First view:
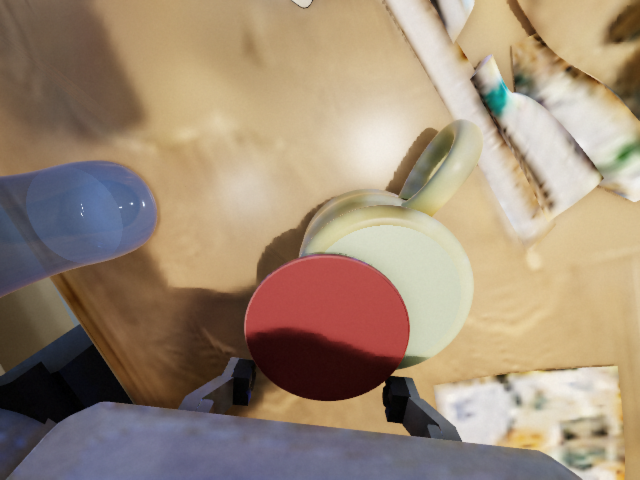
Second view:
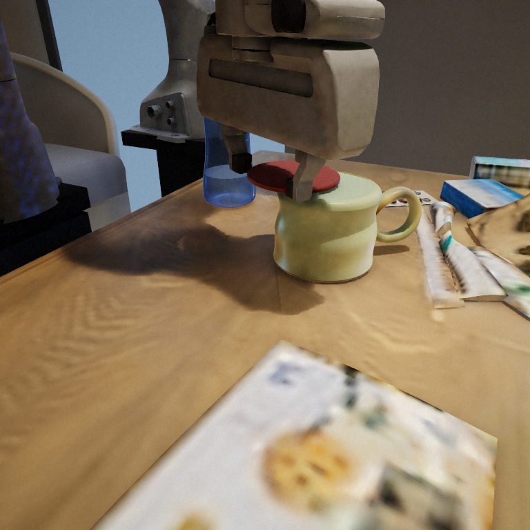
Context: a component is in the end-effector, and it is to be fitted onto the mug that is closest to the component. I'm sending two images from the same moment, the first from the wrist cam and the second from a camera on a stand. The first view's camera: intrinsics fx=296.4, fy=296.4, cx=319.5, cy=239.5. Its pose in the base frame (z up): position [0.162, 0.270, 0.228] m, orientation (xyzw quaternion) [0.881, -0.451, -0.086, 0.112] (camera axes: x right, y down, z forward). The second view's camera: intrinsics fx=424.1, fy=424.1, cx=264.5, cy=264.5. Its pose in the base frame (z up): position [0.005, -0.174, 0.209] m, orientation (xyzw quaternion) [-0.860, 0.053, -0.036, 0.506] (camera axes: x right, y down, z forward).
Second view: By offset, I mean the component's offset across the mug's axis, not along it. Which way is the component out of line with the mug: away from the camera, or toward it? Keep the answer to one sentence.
It is out of line away from the camera.
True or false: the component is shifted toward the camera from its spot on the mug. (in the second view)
False
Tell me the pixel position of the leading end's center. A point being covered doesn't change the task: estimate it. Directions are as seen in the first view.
[326, 330]
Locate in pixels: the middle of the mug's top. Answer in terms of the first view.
[382, 299]
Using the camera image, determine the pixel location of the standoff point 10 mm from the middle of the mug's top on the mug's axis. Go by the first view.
[385, 308]
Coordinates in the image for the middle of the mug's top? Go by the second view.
[329, 184]
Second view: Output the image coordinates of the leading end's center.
[293, 177]
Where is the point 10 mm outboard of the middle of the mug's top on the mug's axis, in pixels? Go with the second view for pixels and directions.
[330, 174]
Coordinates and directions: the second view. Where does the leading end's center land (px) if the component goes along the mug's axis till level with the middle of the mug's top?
[293, 180]
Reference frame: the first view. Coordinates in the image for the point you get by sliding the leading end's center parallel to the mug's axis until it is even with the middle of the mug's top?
[326, 326]
